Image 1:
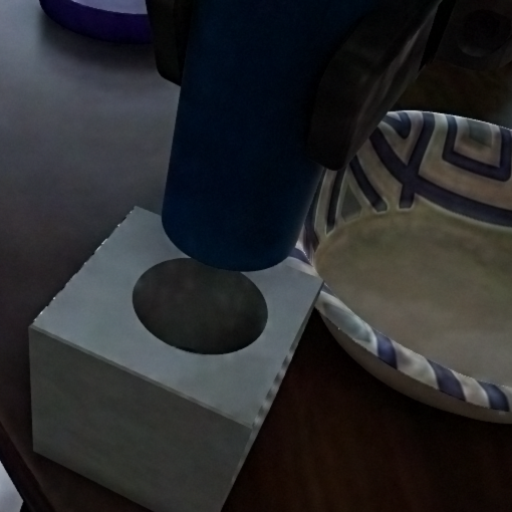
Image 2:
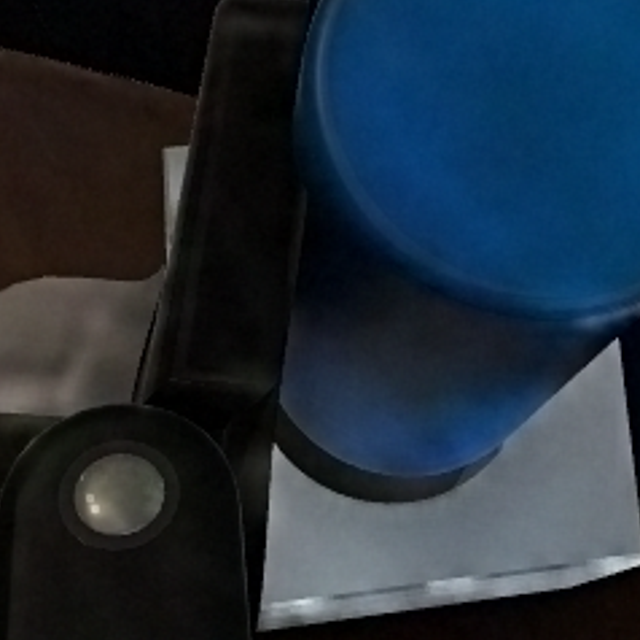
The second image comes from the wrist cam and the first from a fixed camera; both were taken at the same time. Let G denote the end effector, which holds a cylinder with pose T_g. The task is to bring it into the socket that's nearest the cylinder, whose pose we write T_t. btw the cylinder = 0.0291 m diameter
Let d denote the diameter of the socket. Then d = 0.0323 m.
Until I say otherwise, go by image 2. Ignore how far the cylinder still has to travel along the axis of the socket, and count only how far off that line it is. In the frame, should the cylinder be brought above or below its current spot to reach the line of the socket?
Above

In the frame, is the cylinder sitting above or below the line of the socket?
Below

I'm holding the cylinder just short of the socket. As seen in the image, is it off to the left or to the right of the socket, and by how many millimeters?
To the left, 1.3 mm

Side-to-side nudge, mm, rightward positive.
1.3 mm
